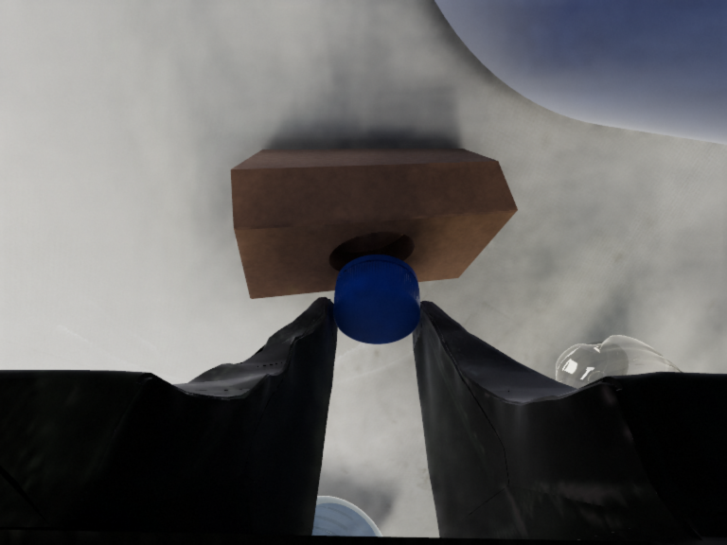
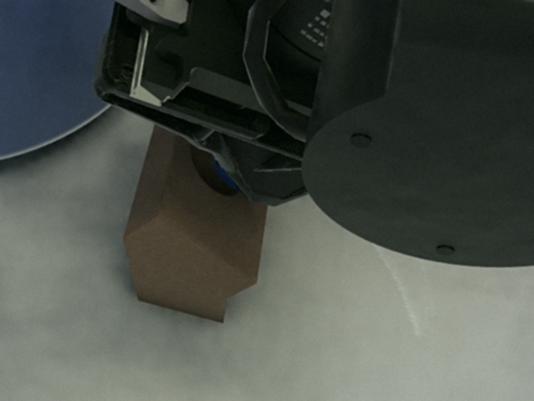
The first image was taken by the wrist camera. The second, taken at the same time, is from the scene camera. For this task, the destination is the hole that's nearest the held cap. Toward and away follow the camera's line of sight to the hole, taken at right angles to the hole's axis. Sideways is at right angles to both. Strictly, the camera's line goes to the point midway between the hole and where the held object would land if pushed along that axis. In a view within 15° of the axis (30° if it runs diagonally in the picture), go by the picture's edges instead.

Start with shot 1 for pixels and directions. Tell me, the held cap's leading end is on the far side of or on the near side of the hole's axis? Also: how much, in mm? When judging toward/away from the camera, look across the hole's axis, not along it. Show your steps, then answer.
Shot 1: leading end at (376, 285), hole at (371, 254)
Shot 2: leading end at (246, 159), hole at (218, 162)
Let g be the gap along the axis, d the offset away from shot 1's camera, and s the offset to the right in shot 1
s ≈ -0.5 mm
In shot 1 it looks 11.1 mm out along the axis: 0.9 g + 0.45 d = 11.1
In shot 2 it looks 5.2 mm across the axis (down is positive): 0.68 d - 0.73 s = 5.2
Solving: g = 8.8 mm, d = 7.1 mm
Answer: 7.1 mm to the far side

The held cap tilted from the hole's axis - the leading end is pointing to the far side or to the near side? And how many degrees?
24° to the far side
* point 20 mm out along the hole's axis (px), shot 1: (383, 308)
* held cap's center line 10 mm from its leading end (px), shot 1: (376, 306)
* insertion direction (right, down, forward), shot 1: [-0.18, -0.89, 0.41]
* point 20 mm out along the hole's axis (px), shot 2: (252, 140)
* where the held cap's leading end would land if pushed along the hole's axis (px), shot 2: (231, 168)
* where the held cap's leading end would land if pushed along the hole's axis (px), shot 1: (372, 263)

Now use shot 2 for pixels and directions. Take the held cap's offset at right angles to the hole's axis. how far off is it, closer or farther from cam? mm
farther, 4.9 mm

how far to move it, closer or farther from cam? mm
closer, 4.9 mm
